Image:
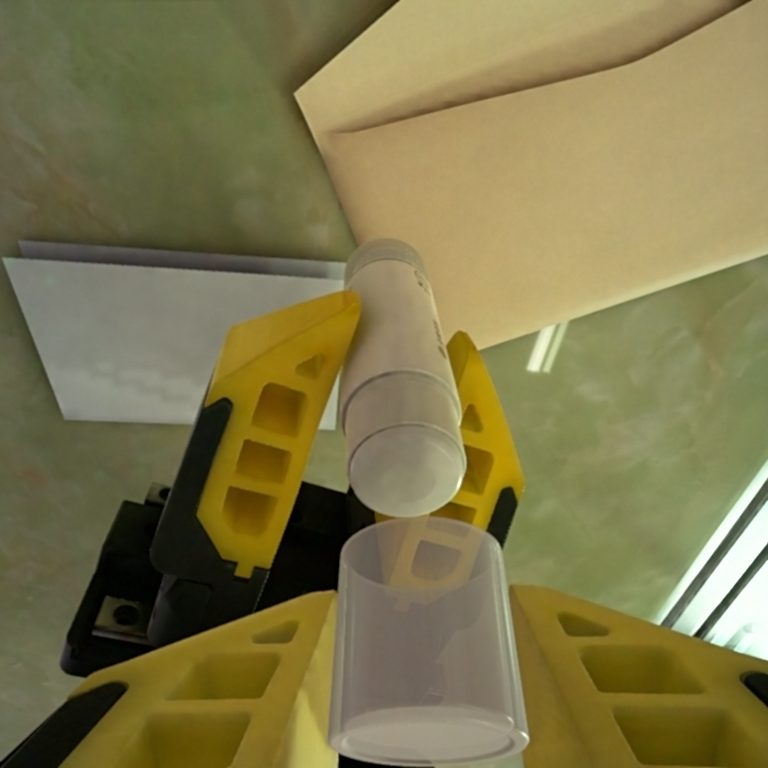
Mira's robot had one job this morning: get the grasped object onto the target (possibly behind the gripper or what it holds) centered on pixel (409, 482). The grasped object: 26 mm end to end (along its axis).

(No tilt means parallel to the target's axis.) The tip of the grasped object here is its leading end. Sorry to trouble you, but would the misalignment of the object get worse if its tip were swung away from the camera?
No

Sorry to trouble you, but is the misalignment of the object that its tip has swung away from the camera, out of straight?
No

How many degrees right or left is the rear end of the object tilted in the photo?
6° left.
